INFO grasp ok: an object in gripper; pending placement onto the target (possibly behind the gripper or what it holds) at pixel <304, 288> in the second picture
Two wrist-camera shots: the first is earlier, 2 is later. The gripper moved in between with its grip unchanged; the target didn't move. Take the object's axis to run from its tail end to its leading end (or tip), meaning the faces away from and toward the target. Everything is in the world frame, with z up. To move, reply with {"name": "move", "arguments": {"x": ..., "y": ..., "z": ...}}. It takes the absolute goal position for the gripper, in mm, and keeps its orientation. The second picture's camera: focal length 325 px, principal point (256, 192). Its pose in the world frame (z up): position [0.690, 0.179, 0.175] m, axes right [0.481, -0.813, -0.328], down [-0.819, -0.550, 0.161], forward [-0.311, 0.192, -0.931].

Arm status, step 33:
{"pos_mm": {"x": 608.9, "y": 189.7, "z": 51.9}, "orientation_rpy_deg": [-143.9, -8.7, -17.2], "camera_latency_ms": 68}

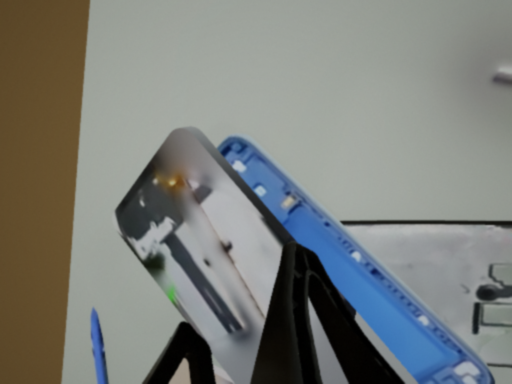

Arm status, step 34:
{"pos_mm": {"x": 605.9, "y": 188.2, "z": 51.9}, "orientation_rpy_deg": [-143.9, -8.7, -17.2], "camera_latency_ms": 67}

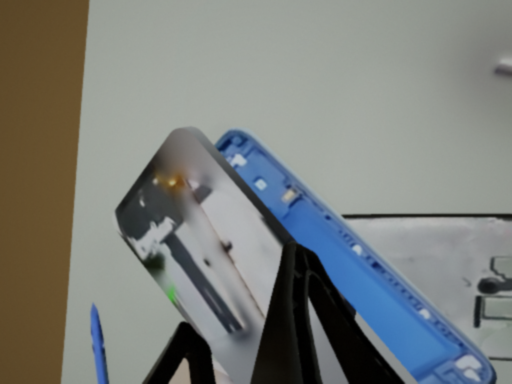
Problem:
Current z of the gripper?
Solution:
51.9

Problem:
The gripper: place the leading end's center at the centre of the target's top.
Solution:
{"name": "move", "arguments": {"x": 610.1, "y": 168.0, "z": 22.1}}
